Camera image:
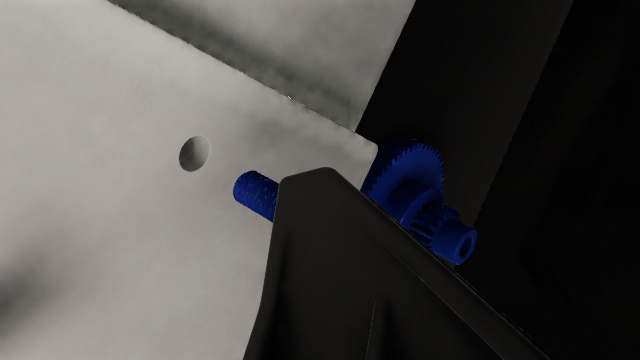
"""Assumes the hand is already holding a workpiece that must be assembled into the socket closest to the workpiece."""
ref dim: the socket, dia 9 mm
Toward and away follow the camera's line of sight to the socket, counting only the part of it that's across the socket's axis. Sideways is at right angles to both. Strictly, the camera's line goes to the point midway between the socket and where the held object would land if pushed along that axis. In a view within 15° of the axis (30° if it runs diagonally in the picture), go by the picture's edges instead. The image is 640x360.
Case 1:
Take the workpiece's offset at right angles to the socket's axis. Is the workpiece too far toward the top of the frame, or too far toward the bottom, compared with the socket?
Too far toward the bottom
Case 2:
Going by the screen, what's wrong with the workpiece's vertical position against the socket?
It's low
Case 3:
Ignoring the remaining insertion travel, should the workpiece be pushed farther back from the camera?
No.
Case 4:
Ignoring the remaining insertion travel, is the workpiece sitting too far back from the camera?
Yes.
